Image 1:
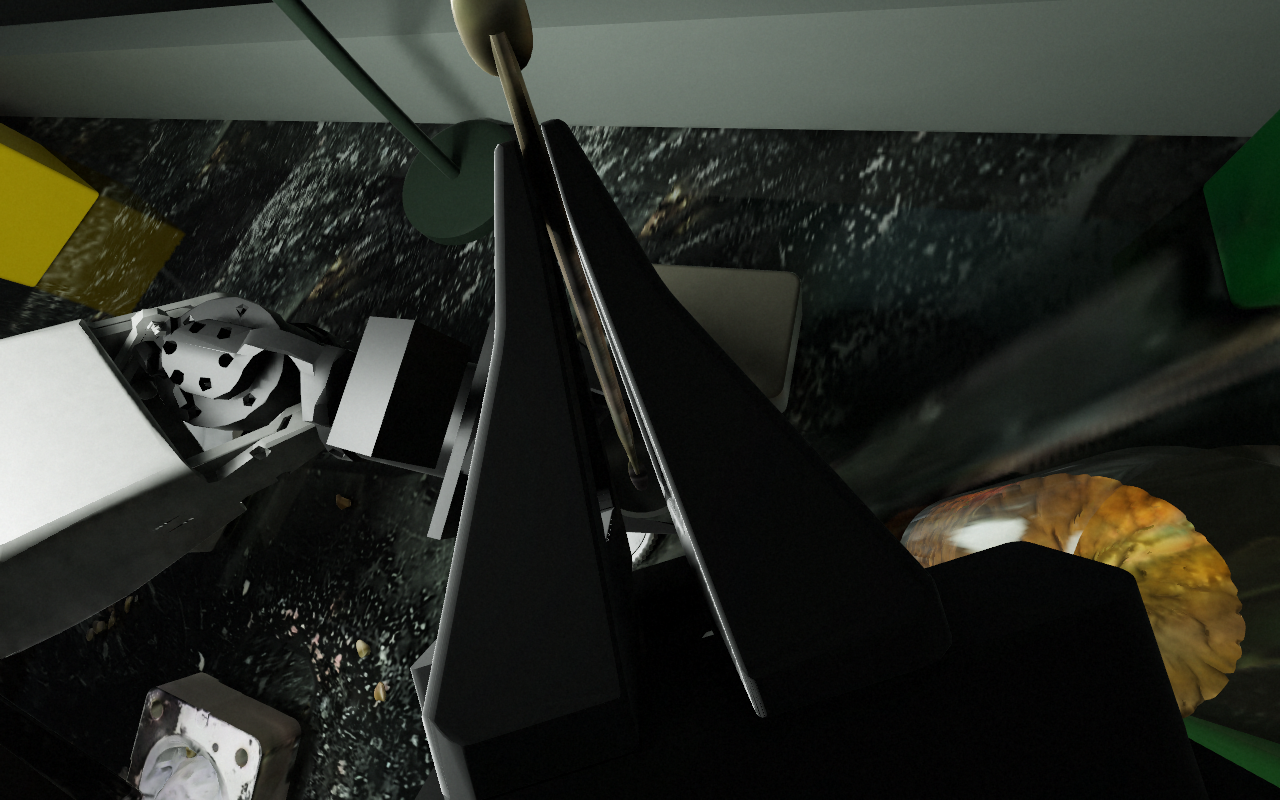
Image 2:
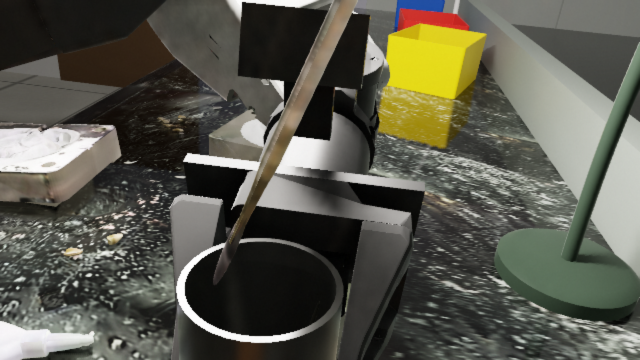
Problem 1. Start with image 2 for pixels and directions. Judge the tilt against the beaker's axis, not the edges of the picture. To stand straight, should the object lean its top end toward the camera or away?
away

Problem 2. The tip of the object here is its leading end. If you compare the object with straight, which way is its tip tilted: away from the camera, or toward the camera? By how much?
Away from the camera, 9 degrees

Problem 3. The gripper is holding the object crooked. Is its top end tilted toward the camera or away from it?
toward

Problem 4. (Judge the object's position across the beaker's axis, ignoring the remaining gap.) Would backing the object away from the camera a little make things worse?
No

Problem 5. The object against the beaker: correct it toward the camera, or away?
away

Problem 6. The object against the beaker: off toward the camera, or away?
toward the camera

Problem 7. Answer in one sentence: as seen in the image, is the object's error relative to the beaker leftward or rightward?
Its error is leftward.

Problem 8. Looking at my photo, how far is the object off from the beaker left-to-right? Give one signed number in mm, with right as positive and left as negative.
-13.3 mm

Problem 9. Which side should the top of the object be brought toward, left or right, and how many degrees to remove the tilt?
Left, 18°

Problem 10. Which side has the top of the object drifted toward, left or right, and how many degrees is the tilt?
Right, 18°
